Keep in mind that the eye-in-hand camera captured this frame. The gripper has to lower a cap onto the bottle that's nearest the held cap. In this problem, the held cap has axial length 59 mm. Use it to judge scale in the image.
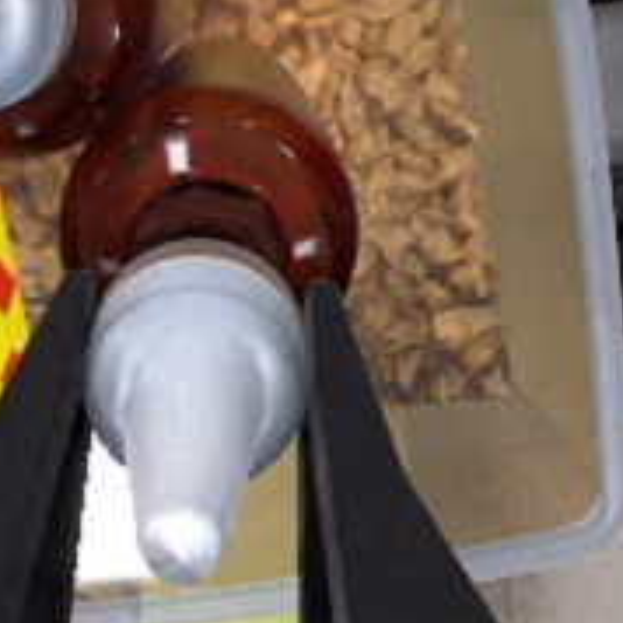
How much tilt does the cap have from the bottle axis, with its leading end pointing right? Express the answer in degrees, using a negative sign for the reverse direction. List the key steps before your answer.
Leading end at (199, 336)
50 mm back along its center line: (186, 513)
If it were straight, that would be at (176, 507)
The difference has a component of 10.6 px right
At about 10.76 px/mm, that's 10.6 / 10.76 = 1.0 mm
Its tail end leans asin(1.0 / 50) = 1° that way, so its leading end points left
=> -1
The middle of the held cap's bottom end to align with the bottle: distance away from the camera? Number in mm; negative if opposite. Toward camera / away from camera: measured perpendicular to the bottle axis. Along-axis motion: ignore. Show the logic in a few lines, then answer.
Leading end at (199, 336), bottle at (200, 293)
Gap along the axis ≈ 3.1 mm
Pushed straight on, it lands at (200, 329)
Its miss has a component of 36.4 px farther from the camera
Scale that way ≈ 6.92 px/mm
Offset = 36.4 / 6.92 = 5.3 mm
=> -5.3
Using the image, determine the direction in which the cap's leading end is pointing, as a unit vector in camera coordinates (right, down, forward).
[0.01, -0.13, 0.99]
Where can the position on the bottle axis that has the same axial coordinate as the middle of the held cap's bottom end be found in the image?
(199, 299)
